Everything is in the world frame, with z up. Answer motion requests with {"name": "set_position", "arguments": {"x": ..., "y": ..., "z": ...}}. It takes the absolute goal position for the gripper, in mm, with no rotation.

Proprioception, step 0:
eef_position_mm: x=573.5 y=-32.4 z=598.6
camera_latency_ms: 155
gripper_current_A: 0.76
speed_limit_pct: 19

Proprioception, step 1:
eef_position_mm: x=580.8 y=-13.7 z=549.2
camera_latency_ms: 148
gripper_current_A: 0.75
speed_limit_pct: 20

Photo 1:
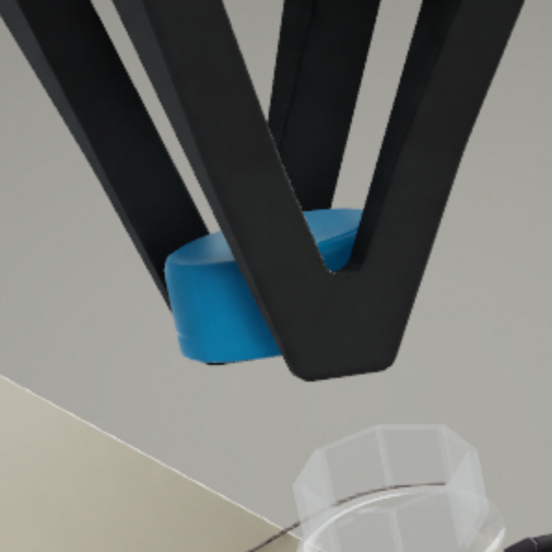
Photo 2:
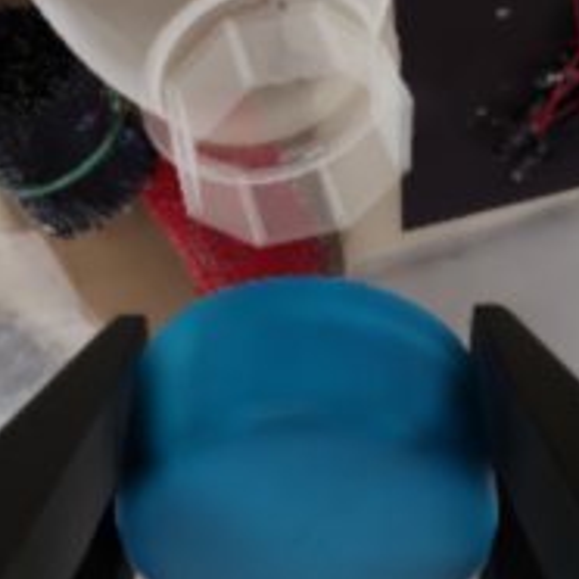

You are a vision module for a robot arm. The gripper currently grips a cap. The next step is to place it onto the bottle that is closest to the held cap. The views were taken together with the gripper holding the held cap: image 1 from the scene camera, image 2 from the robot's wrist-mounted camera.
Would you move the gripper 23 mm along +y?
{"name": "set_position", "arguments": {"x": 580.8, "y": 9.3, "z": 549.2}}

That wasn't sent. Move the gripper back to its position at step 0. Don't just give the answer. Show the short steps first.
Now at x=580.8 y=-13.7 z=549.2
Move by x=-7.3 y=-18.7 z=49.4
x: 580.8 - 7.3 = 573.5
y: -13.7 - 18.7 = -32.4
z: 549.2 + 49.4 = 598.6
Answer: {"name": "set_position", "arguments": {"x": 573.5, "y": -32.4, "z": 598.6}}
